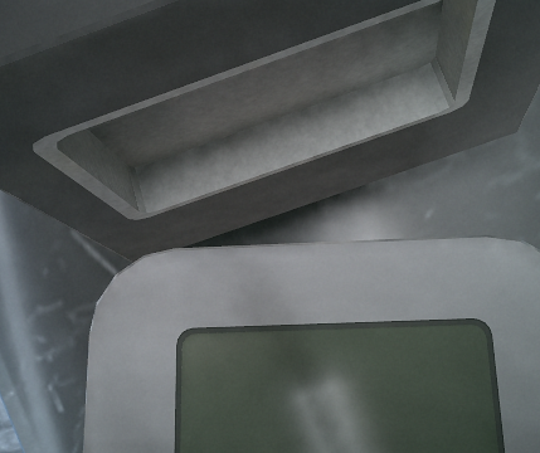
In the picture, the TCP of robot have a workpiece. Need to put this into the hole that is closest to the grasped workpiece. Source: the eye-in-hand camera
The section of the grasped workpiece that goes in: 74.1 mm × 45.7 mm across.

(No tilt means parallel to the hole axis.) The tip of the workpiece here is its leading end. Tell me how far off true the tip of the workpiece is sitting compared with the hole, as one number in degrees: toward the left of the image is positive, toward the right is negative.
-15.8°

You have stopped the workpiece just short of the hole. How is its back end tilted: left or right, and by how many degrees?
Left, 15.8°

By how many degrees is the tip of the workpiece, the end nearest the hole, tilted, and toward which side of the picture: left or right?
15.8° to the right
